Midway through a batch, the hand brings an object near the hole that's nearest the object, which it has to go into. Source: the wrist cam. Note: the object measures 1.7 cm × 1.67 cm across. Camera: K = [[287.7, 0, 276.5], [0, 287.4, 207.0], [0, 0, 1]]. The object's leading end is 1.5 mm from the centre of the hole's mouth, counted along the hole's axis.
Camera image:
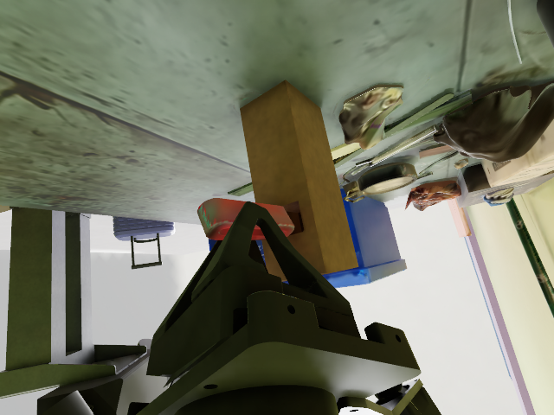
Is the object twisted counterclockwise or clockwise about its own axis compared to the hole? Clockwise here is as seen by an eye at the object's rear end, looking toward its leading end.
counterclockwise

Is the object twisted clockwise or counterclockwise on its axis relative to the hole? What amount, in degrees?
counterclockwise, 24.5°

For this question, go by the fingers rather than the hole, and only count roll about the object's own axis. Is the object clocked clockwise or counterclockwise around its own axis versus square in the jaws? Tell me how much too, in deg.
counterclockwise, 1.5°

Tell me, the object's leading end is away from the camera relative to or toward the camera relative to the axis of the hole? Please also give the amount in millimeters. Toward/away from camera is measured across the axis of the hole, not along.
0 mm

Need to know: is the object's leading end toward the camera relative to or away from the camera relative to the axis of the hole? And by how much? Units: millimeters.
0 mm

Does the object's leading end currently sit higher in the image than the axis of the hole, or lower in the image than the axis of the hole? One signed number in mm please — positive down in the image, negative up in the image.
3

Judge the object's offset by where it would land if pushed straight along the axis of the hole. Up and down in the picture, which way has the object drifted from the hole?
Down

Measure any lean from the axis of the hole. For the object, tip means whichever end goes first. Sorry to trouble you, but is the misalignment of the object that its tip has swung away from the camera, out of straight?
No

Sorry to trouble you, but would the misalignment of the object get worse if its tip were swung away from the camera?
No

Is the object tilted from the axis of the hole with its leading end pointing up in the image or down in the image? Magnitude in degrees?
up, 0.8°
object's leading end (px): (286, 223)
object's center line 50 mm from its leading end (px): (227, 220)
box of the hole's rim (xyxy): [272, 200, 304, 238]
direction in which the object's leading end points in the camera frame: [0.70, 0.08, 0.71]
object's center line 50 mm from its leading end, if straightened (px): (236, 219)
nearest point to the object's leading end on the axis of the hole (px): (286, 219)
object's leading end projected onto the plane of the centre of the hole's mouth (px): (287, 223)
